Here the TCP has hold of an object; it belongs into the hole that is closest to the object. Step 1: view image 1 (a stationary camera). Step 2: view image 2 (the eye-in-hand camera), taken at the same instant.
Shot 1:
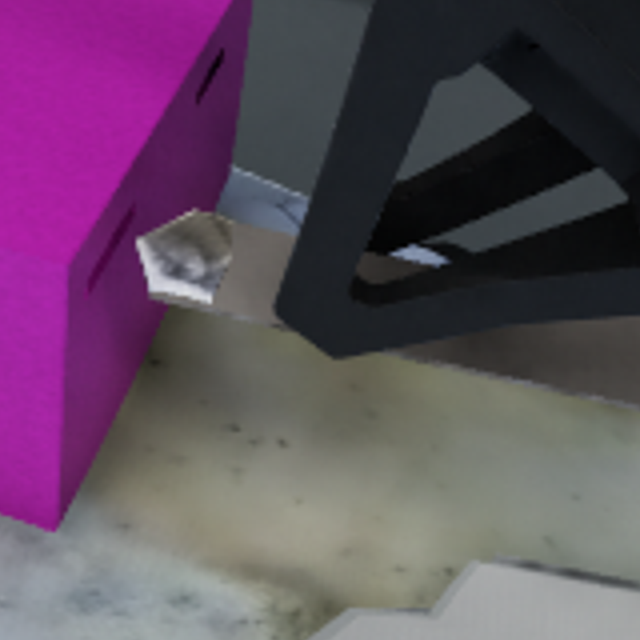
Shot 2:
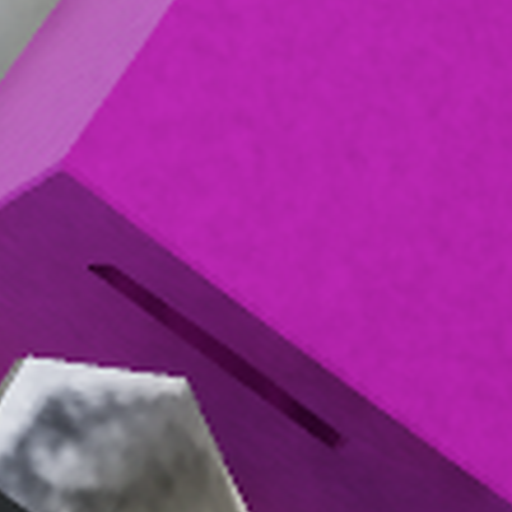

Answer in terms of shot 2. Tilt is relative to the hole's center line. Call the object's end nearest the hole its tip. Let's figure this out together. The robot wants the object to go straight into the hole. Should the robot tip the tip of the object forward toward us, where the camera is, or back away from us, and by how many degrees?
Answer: Forward toward us, 3 degrees.

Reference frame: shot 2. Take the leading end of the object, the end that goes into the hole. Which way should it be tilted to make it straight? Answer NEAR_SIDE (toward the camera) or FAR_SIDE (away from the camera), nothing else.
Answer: NEAR_SIDE

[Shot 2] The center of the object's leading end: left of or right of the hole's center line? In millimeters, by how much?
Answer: Left, 2.0 mm

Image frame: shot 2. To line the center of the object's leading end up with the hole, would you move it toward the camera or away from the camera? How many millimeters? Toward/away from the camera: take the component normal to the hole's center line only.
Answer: Away, 5.5 mm

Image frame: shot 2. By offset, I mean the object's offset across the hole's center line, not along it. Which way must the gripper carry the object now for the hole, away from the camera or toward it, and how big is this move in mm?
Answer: Away from the camera, 5.5 mm.
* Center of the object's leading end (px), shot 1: (136, 243)
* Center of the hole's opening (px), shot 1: (111, 246)
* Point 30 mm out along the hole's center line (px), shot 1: (265, 288)
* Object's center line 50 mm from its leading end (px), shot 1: (408, 304)
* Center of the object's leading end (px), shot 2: (180, 380)
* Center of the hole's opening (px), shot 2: (223, 356)
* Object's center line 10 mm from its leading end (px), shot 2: (118, 476)
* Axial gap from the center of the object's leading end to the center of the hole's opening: 5.6 mm
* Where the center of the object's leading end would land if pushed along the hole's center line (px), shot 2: (215, 327)
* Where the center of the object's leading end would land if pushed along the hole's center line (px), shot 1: (107, 236)

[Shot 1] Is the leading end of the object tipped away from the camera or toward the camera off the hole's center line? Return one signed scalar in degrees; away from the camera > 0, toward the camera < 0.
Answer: 2

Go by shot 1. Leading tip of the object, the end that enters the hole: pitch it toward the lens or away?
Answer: Toward the lens
